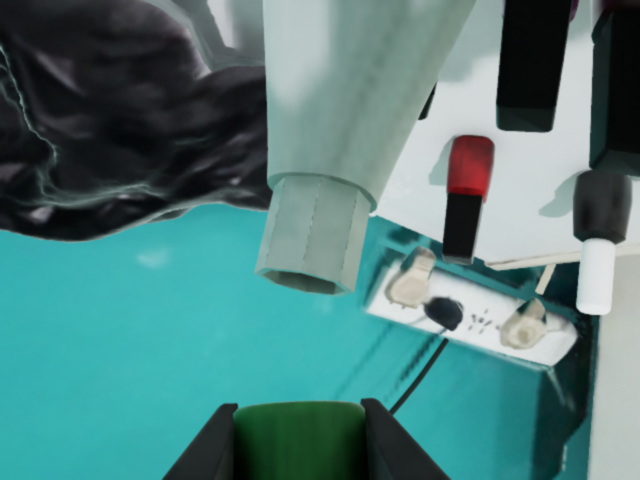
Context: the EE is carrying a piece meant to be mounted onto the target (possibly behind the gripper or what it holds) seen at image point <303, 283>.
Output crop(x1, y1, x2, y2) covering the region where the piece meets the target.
crop(150, 160, 470, 480)
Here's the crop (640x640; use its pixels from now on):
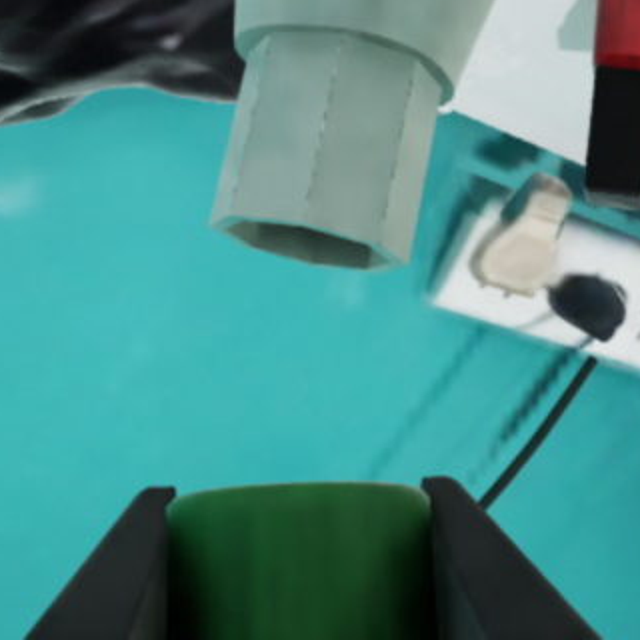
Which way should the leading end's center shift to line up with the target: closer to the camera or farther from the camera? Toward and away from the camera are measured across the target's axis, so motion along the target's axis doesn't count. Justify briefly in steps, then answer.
Leading end at (297, 492), target at (307, 246)
Gap along the axis ≈ 20.7 mm
Pushed straight on, it lands at (345, 260)
Its miss has a component of 6.4 px farther from the camera
Scale that way ≈ 2.23 px/mm
Offset = 6.4 / 2.23 = 2.9 mm
=> Closer
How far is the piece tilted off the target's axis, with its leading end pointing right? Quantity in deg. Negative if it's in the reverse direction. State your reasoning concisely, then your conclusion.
Leading end at (297, 492)
10 mm back along its center line: (301, 616)
If it were straight, that would be at (272, 613)
The difference has a component of 28.2 px right
At about 11.97 px/mm, that's 28.2 / 11.97 = 2.4 mm
Its back end leans asin(2.4 / 10) = 14° that way, so its leading end points left
=> -14
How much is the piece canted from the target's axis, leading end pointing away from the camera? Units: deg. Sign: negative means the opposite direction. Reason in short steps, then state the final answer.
If it were straight, the piece would be seen about 89° from end-on
It's seen about 85° from end-on
Its back end leans 89 - 85 = 4° closer to the camera, so its leading end points farther from the camera
=> +4
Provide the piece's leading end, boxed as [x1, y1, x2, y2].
[164, 478, 429, 504]
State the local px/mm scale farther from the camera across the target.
2.3
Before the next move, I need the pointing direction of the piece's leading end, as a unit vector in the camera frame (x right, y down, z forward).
[-0.04, -0.94, 0.34]
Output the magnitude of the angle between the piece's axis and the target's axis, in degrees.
14
